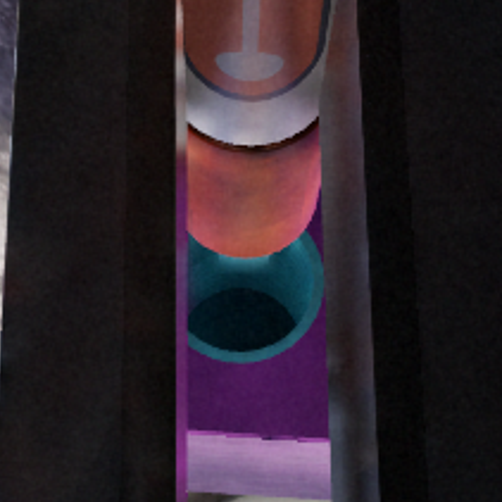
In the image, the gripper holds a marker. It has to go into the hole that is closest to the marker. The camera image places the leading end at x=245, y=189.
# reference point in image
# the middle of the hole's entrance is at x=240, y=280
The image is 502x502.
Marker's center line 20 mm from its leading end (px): x=249, y=87
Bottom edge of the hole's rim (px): x=240, y=352
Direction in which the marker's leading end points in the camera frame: [-0.03, 0.34, 0.94]
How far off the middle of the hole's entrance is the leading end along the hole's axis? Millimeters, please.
Can't tell exactly when looking along the axis: about 12 to 26 mm. A side view would settle it.
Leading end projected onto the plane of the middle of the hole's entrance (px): x=244, y=255
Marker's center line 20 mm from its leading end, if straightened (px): x=247, y=91
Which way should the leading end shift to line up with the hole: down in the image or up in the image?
Down
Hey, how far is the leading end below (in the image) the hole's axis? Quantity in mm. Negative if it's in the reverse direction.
-2
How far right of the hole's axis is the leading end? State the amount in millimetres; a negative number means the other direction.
0
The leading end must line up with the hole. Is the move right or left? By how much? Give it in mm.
0 mm
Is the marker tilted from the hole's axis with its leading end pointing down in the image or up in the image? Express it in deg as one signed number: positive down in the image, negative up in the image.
1
